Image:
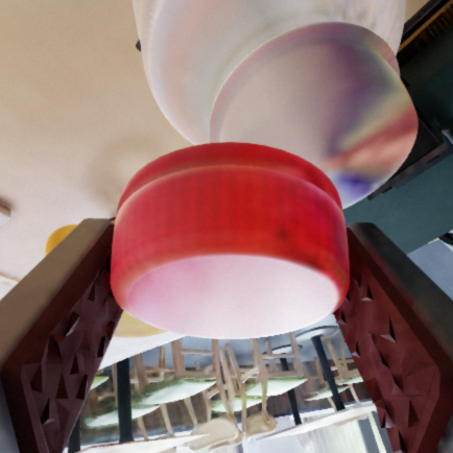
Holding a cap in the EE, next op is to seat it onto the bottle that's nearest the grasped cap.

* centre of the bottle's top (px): (323, 166)
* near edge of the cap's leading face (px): (188, 144)
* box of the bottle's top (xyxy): [231, 81, 418, 222]

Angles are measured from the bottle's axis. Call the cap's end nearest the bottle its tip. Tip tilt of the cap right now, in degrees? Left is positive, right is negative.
-11.2°

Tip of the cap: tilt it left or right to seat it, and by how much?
Left by 11.2°

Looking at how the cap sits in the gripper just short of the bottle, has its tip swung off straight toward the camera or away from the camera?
Its tip has swung 3.8° away from the camera.

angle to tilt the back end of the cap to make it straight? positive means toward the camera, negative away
-3.8°
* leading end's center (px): (230, 221)
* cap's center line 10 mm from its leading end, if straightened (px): (242, 267)
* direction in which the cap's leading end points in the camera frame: [-0.01, -0.85, 0.52]
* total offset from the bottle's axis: 2.0 cm
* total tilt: 11.8°
